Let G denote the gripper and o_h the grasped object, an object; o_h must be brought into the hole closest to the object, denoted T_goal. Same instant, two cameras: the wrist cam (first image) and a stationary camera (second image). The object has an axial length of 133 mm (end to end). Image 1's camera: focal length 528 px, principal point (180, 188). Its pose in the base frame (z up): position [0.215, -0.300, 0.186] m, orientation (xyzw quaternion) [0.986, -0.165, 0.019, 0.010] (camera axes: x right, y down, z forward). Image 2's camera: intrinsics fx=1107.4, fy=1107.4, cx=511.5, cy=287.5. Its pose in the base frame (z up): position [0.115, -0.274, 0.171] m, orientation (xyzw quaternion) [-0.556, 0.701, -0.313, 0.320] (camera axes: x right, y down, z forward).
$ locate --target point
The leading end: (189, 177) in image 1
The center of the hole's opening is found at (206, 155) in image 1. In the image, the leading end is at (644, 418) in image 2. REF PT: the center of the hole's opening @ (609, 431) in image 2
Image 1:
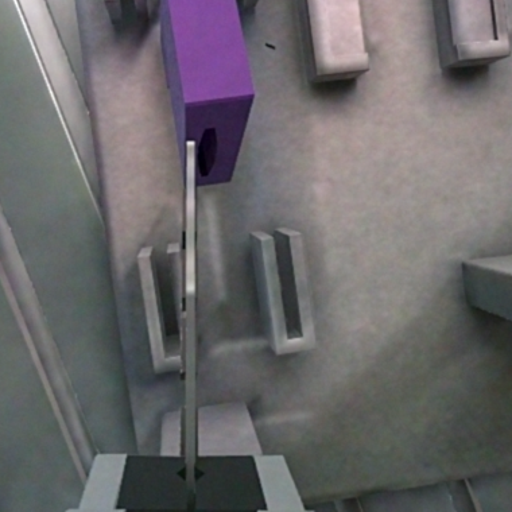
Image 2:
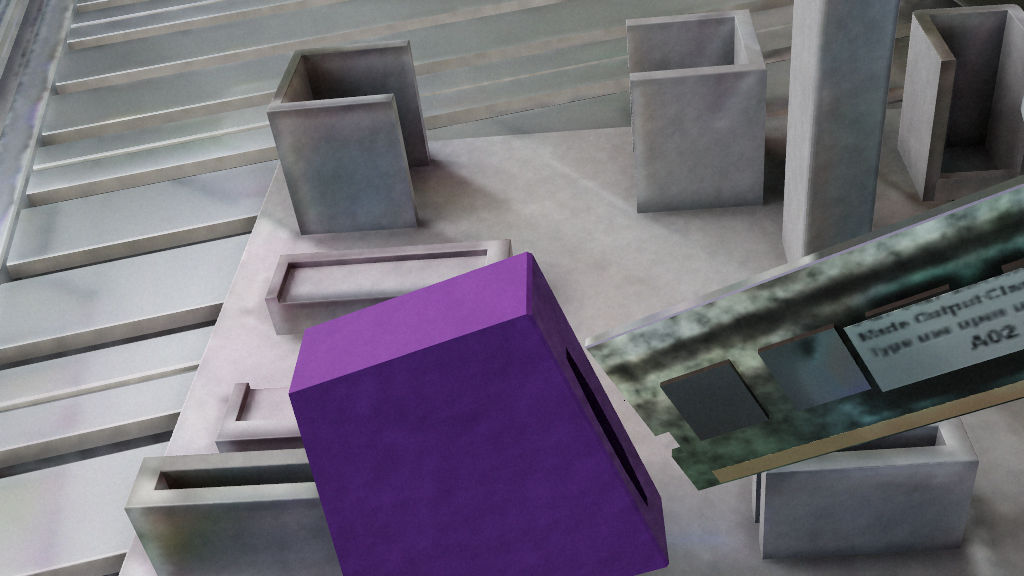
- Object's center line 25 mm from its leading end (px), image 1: (189, 282)
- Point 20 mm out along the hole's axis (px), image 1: (219, 234)
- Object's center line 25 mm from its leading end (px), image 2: (816, 362)
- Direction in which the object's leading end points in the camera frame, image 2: [-0.82, 0.34, 0.46]
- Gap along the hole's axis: 0.0070 m
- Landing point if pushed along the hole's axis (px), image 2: (596, 432)
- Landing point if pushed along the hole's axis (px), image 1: (185, 149)

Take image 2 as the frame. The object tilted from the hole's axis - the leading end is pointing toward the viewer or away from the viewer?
Away

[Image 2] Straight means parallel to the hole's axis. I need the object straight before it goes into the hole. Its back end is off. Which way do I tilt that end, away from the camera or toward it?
Away from the camera.

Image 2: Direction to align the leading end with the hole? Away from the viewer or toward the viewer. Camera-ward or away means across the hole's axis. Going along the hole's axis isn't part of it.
Away

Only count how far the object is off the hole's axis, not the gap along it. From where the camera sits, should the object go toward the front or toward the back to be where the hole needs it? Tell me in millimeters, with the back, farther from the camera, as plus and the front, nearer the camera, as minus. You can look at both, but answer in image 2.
+7.7 mm

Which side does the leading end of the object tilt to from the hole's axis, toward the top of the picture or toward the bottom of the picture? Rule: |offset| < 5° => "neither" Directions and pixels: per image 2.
neither
